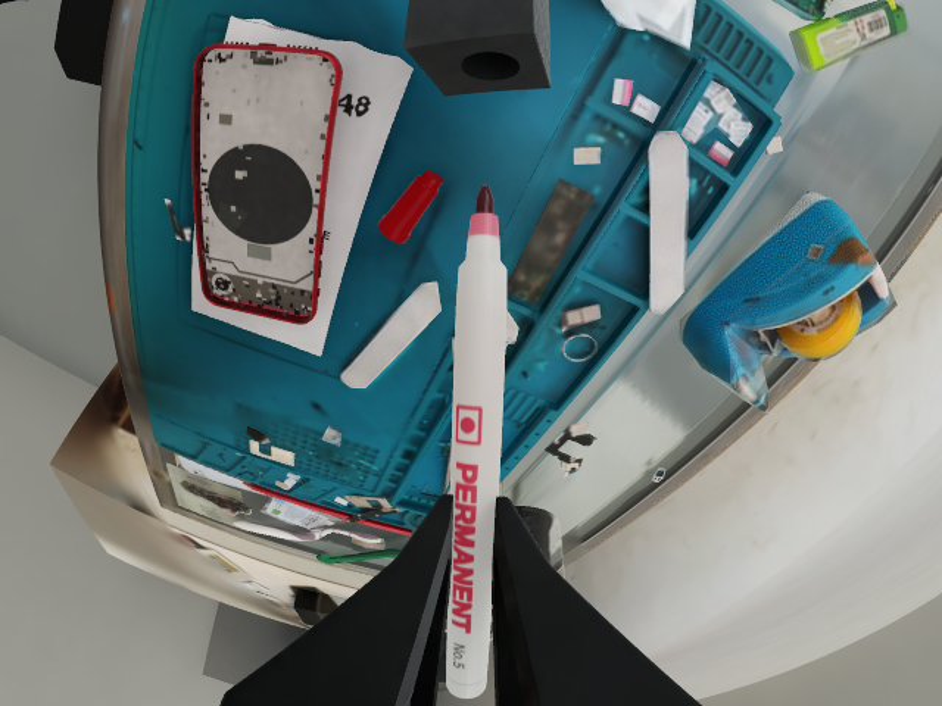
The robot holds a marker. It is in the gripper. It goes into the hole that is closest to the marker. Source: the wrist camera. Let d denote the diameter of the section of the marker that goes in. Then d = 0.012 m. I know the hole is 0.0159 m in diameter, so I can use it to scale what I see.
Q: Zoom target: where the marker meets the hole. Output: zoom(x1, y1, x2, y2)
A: zoom(340, 30, 680, 370)
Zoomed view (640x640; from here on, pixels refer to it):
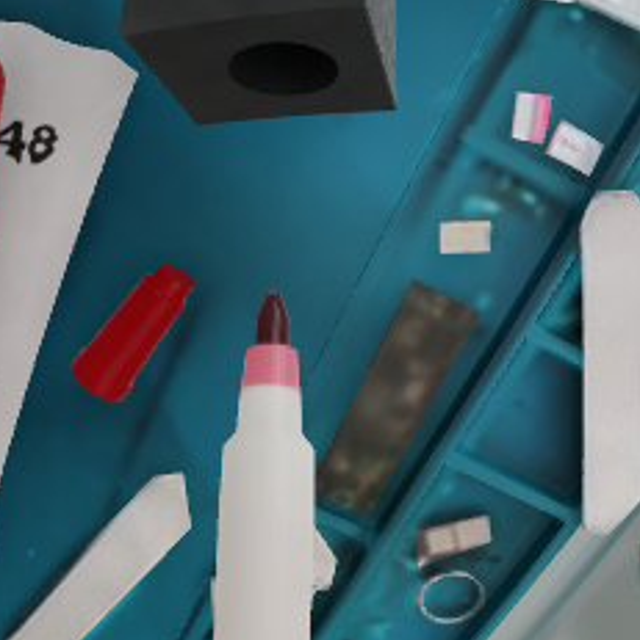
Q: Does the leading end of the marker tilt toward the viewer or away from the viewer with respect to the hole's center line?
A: Away
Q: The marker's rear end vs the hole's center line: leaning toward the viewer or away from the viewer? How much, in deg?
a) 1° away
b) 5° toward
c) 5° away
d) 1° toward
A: b
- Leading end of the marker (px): [273, 291]
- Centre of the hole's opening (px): [283, 70]
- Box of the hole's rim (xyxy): [227, 42, 339, 95]
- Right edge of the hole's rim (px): [339, 73]
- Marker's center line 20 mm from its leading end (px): [268, 436]
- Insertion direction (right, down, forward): [0.04, -0.99, -0.11]
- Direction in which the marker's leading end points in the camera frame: [0.04, -1.00, -0.02]
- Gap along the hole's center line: 35.0 mm
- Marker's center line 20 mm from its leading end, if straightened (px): [267, 437]
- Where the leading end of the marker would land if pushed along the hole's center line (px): [281, 69]
